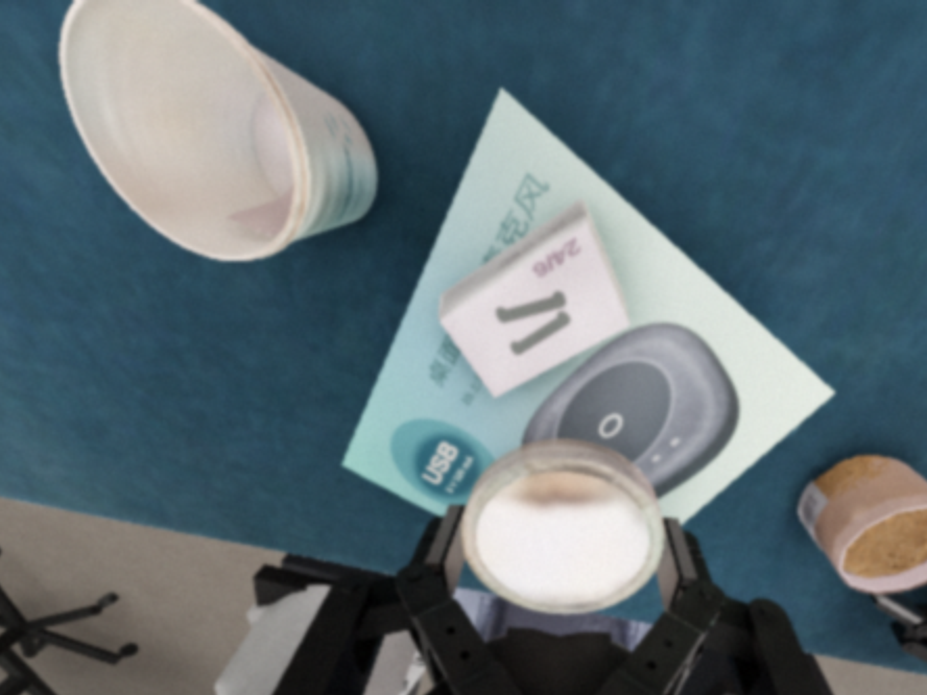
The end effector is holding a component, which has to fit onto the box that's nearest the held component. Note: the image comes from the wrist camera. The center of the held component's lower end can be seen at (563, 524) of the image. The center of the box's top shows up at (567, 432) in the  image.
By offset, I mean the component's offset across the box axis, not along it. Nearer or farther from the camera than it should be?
farther
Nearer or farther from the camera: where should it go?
nearer
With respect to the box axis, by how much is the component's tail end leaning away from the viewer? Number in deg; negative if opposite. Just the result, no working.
-1
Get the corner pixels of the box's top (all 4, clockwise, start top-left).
(500, 84), (837, 393), (598, 598), (339, 466)
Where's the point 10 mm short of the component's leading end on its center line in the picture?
(562, 539)
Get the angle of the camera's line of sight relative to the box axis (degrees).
27 degrees
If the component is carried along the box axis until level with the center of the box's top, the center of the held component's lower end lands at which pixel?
(565, 485)
